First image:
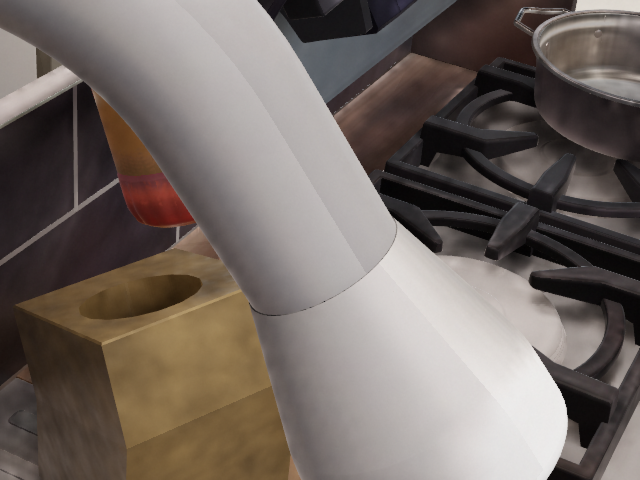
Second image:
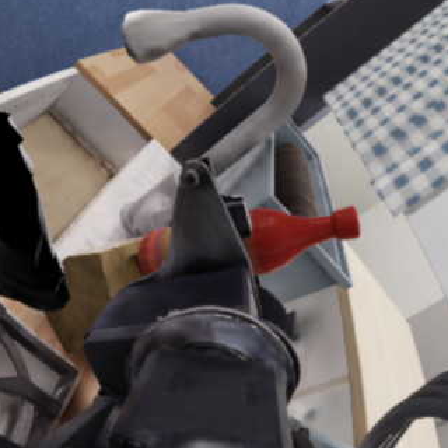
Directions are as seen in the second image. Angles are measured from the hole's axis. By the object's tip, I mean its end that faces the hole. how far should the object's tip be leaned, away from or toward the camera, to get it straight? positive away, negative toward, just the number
+5°

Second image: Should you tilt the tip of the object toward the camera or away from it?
away

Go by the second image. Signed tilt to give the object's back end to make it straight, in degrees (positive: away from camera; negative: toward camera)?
-5°

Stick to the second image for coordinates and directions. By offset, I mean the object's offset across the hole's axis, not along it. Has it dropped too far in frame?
No

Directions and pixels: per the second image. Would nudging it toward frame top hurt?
Yes

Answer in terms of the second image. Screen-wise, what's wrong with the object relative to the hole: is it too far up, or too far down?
It's too far up on the screen.

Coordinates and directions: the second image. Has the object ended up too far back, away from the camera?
No

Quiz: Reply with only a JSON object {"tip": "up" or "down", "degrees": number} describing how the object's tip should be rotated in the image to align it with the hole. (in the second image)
{"tip": "up", "degrees": 2}

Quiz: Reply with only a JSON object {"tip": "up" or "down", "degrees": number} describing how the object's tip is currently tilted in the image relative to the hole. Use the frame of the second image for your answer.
{"tip": "down", "degrees": 2}

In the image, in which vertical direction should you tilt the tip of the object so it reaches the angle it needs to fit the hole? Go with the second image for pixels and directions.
Up
